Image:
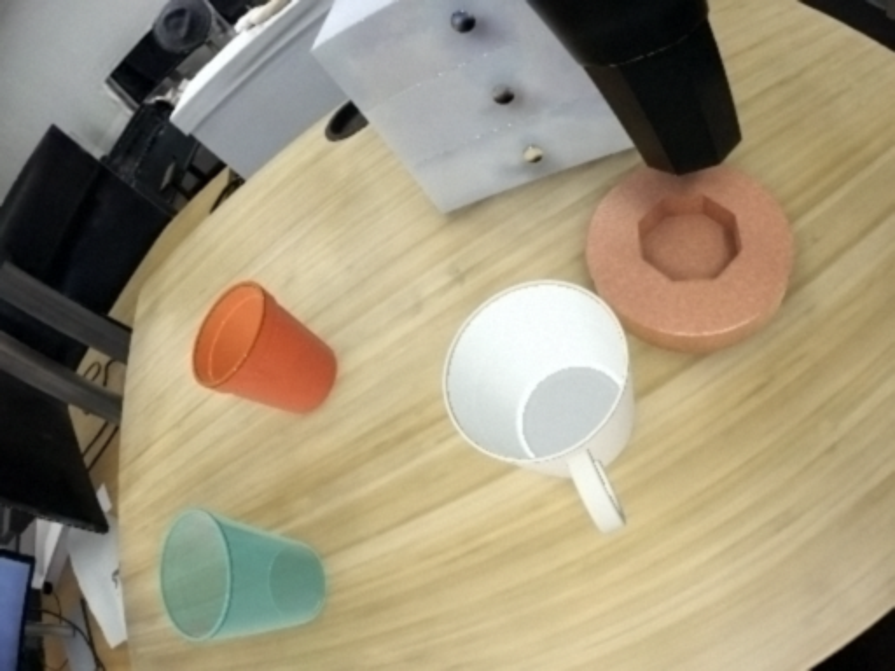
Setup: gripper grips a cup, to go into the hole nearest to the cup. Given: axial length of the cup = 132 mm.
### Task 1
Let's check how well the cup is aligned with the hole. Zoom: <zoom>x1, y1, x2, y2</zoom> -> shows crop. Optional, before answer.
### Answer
<zoom>495, 0, 895, 400</zoom>
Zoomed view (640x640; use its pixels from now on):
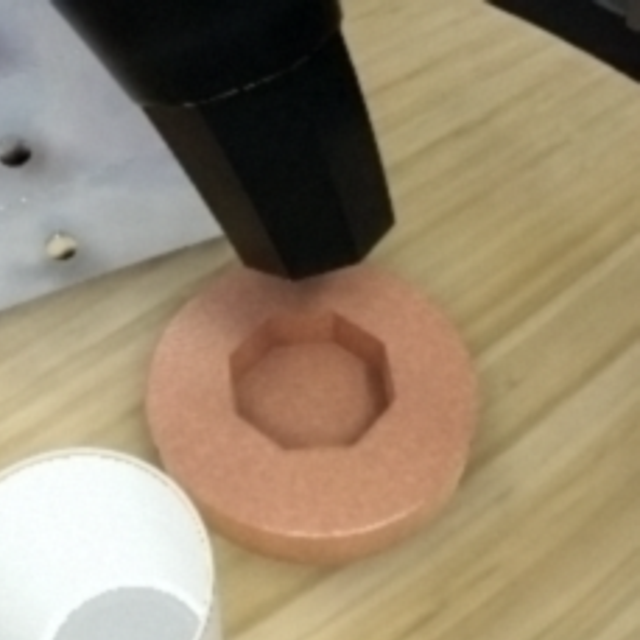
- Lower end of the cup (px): x=315, y=227
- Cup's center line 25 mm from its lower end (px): x=287, y=160
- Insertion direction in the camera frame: [0.46, 0.42, 0.78]
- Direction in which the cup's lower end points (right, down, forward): [0.61, 0.54, 0.58]
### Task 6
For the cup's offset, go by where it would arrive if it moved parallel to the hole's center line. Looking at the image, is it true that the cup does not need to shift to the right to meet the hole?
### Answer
Yes
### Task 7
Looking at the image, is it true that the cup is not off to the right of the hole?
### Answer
No
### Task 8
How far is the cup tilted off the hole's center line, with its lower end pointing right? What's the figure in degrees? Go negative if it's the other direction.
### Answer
13.5
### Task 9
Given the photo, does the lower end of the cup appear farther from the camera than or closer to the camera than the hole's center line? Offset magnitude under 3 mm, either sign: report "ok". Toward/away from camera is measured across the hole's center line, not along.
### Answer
Farther
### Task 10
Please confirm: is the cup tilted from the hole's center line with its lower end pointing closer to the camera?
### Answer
Yes
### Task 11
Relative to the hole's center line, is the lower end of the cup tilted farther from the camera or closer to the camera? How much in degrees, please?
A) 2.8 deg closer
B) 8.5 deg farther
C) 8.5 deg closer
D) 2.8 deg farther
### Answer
C
